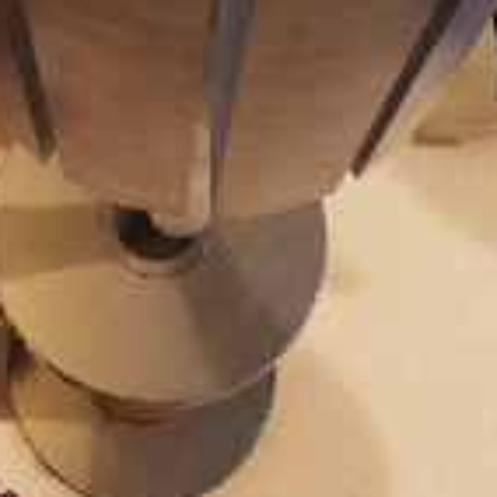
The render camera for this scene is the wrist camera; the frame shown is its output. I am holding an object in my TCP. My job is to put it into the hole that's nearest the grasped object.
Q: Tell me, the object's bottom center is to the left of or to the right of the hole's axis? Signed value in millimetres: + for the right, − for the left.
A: 3.3
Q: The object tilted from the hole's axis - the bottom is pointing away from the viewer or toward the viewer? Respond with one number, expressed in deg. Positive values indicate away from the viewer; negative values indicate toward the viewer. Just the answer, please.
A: 11
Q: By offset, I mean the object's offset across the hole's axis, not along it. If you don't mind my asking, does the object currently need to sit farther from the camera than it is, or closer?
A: farther
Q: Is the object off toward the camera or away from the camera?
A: toward the camera
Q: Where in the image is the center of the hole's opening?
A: [157, 218]
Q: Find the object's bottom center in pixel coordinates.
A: [179, 205]
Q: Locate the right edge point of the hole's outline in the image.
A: [199, 224]
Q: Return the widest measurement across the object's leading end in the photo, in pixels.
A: 65
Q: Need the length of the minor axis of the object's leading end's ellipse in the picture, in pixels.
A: 63
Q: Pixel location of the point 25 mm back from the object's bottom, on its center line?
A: [184, 153]
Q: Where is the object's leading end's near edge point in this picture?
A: [175, 238]
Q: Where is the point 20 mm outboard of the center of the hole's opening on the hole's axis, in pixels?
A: [163, 157]
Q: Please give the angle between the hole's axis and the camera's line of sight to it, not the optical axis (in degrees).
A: 25
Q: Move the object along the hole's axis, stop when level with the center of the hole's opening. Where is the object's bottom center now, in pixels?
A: [176, 230]
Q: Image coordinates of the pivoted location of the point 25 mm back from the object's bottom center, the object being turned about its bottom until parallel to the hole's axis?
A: [191, 121]
